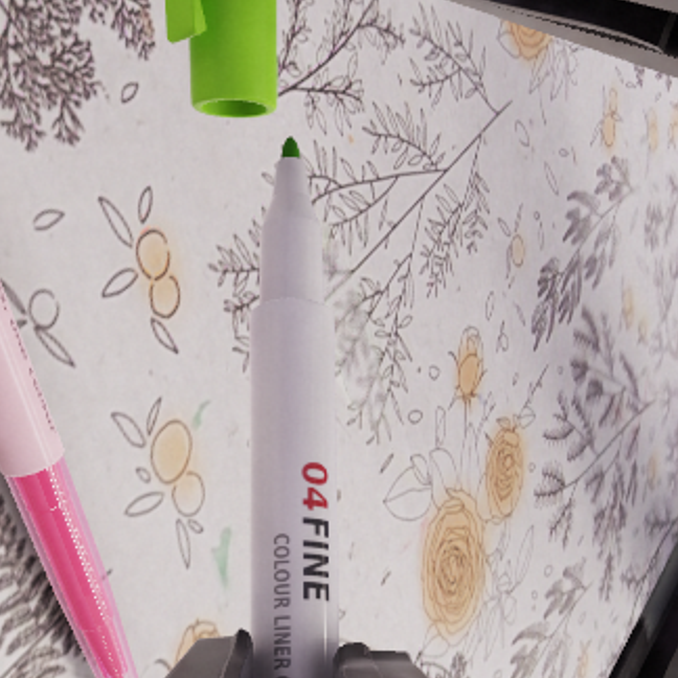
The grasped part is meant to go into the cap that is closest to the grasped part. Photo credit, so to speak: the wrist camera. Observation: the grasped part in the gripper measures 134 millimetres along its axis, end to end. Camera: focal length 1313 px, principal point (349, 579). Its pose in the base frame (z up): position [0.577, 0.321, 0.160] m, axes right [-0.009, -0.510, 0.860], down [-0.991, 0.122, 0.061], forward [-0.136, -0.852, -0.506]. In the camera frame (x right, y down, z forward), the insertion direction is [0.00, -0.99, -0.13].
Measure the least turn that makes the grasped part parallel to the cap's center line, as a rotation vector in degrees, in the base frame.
[0, -10, 16]

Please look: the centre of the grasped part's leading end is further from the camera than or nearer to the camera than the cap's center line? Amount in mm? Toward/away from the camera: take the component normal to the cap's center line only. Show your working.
Leading end at (290, 137), cap at (234, 107)
Gap along the axis ≈ 5.2 mm
Pushed straight in, it lands at (290, 93)
Its miss has a component of 14.6 px nearer to the camera
Scale that way ≈ 1.85 px/mm
Offset = 14.6 / 1.85 = 7.9 mm
So: 7.9 mm nearer

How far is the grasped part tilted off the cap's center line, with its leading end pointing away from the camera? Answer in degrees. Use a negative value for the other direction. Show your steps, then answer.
If it were straight, the grasped part would be seen about 79° from end-on
It's seen about 60° from end-on
Its tail end leans 79 - 60 = 19° nearer to the camera, so its leading end points further from the camera
So: +19

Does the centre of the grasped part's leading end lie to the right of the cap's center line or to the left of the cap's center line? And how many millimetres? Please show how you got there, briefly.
Leading end at (290, 137), cap at (234, 107)
Gap along the axis ≈ 5.2 mm
Pushed straight in, it lands at (290, 93)
Its miss has a component of 56.1 px to the right
Scale that way ≈ 7.89 px/mm
Offset = 56.1 / 7.89 = 7.1 mm
So: 7.1 mm right

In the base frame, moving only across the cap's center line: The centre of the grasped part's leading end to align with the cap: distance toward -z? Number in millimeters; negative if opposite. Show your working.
Move to the right ≈ -7.1 mm, along [-0.01, -0.56, 0.83]
Move further from the camera ≈ 7.9 mm, along [-0.01, -0.83, -0.56]
z: -7.1 × 0.83 + 7.9 × -0.56 = -10.3 mm
So: +10.3

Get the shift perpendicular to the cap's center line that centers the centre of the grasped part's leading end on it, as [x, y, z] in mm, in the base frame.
[0.0, -2.5, -10.3]
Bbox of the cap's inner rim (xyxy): [201, 100, 266, 115]
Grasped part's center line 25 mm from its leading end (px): (291, 326)
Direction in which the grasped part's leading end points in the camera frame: [-0.02, -0.98, 0.20]
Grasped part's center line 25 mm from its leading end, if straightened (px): (291, 340)
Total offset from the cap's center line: 10.6 mm
